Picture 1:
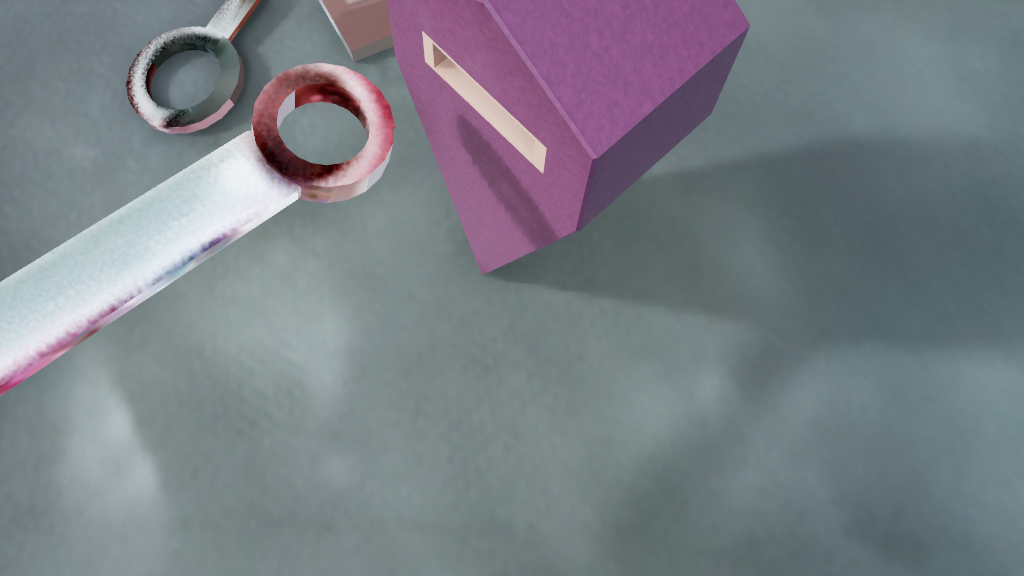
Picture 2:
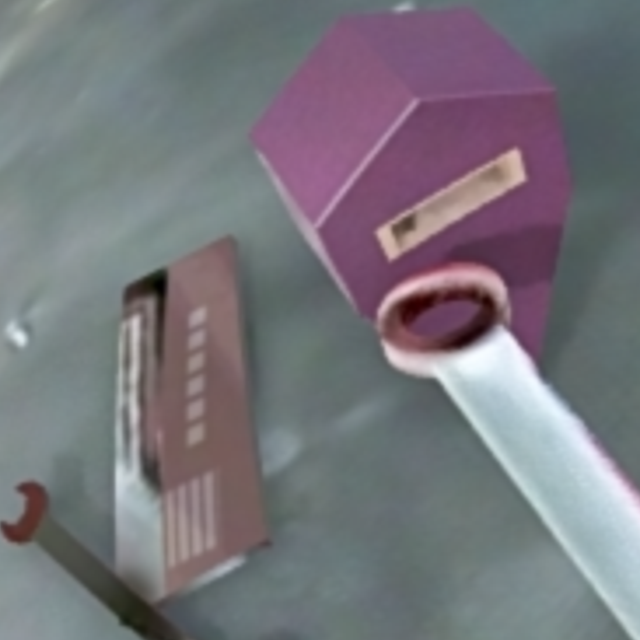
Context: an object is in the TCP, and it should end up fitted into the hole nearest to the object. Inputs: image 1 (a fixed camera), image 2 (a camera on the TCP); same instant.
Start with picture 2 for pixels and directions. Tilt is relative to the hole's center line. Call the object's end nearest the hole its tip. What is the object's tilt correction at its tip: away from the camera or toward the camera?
The tip needs 9.0° toward the camera.
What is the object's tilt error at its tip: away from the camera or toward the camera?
The tip is off by 9.0° away from the camera.
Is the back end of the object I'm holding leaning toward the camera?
Yes.
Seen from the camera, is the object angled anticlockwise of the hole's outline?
No
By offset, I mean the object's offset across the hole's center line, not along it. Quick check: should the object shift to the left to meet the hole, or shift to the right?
It should shift to the right.
